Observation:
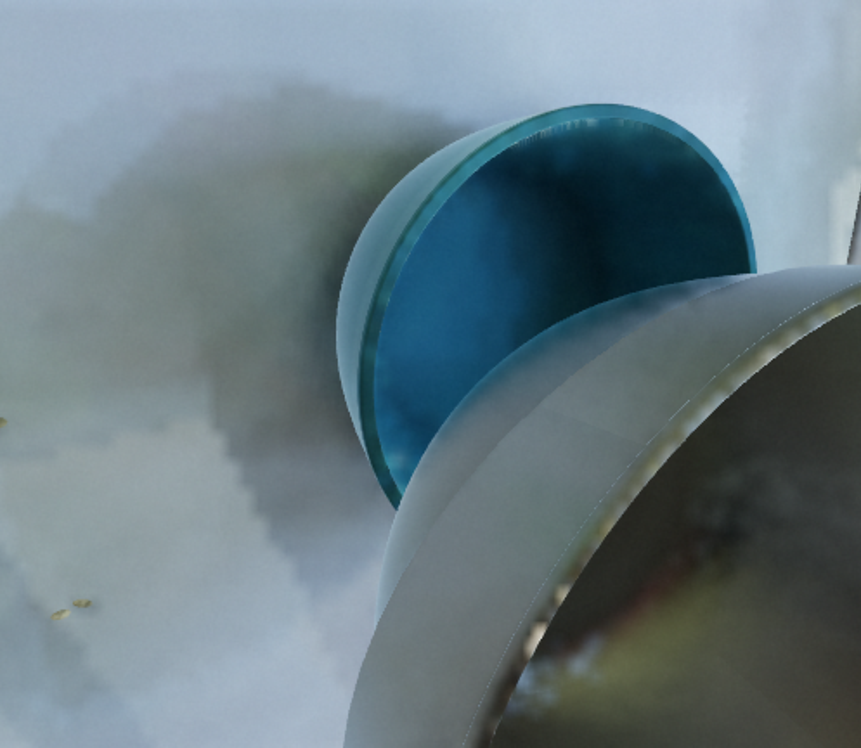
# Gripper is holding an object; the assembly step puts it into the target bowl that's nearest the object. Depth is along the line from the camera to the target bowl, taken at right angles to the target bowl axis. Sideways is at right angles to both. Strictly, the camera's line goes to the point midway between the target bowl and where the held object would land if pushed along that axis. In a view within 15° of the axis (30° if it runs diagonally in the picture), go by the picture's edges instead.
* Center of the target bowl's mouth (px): [591, 359]
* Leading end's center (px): [570, 506]
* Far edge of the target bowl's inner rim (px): [701, 444]
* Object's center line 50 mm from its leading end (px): [773, 661]
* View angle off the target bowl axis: 42.7 deg
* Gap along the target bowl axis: 31 mm
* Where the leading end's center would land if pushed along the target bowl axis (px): [494, 442]
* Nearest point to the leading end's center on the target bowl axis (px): [679, 405]
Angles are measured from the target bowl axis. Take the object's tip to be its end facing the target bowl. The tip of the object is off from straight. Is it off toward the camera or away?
away
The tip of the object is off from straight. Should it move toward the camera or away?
toward
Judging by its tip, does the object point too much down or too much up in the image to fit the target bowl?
down
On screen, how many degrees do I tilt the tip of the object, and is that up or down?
2.2°, up
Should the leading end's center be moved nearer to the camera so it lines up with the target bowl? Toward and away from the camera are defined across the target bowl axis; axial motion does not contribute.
No
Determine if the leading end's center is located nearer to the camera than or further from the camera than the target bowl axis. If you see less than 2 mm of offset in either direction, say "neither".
Nearer
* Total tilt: 3.2 deg
